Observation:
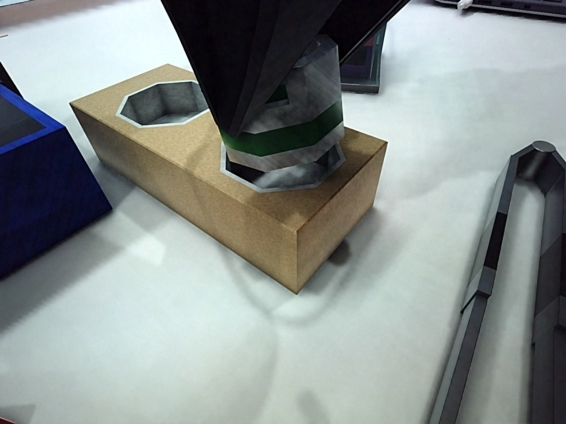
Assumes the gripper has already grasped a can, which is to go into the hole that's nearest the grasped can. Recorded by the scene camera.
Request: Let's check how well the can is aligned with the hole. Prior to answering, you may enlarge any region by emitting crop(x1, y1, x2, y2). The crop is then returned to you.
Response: crop(170, 20, 410, 260)
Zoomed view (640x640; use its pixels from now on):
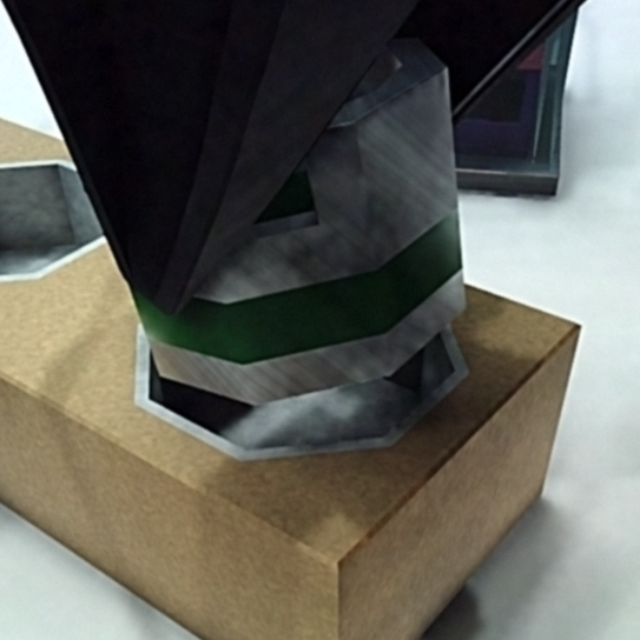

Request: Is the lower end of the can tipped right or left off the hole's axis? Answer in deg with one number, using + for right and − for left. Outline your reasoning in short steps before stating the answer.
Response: Lower end at [305, 315]
10 mm back along its center line: [291, 248]
If it were straight, that would be at [303, 249]
The difference has a component of 11.9 px left
At about 7.54 px/mm, that's 11.9 / 7.54 = 1.6 mm
Its top leans asin(1.6 / 10) = 9° that way, so its lower end points right
=> 9

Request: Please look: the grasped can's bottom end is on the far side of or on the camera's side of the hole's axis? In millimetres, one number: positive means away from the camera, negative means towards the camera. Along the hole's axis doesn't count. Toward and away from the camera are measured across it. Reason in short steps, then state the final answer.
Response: Lower end at [305, 315], hole at [296, 348]
Gap along the axis ≈ 7.1 mm
Pushed straight in, it lands at [306, 356]
Its miss has a component of 8.7 px towards the camera
Scale that way ≈ 3.96 px/mm
Offset = 8.7 / 3.96 = 2.2 mm
=> -2.2

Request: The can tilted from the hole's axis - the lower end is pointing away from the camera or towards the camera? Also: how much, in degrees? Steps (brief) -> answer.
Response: Lower end at [305, 315]
10 mm back along its center line: [291, 248]
If it were straight, that would be at [303, 249]
The difference has a component of 3.5 px away from the camera
At about 3.76 px/mm, that's 3.5 / 3.76 = 0.9 mm
Its top leans asin(0.9 / 10) = 5° that way, so its lower end points towards the camera
=> Towards, 5°
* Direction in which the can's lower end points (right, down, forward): [0.19, 0.75, 0.64]
